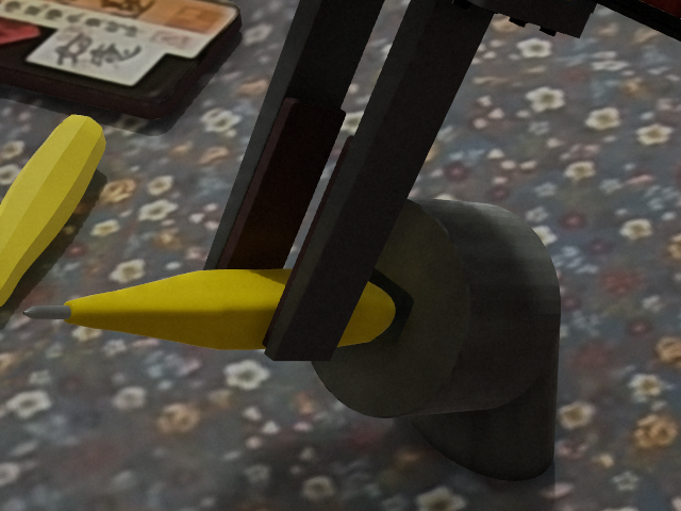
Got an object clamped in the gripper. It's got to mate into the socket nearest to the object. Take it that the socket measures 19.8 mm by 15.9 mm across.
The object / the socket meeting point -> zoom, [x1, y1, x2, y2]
[190, 100, 470, 380]
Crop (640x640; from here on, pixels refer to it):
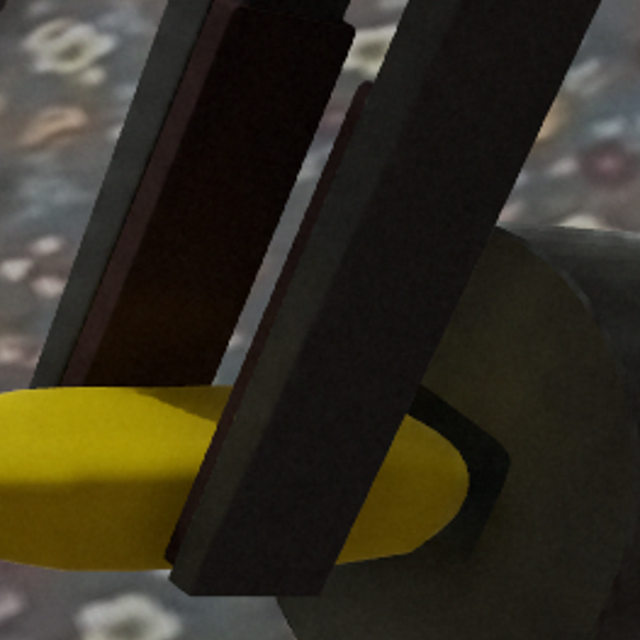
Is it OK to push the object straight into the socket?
Yes. It's lined up and straight, so guide it straight in.
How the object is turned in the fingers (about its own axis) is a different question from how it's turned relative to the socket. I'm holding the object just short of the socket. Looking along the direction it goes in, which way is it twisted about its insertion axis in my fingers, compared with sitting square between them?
Clockwise
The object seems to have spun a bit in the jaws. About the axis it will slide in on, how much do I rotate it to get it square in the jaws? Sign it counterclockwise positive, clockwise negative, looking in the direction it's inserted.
4°
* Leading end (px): (425, 473)
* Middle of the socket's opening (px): (431, 471)
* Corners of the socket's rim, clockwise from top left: (402, 369), (517, 455), (462, 575), (350, 487)
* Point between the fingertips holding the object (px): (165, 515)
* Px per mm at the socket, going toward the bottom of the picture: 8.7
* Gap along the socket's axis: 1.3 mm
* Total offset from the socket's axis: 0.3 mm
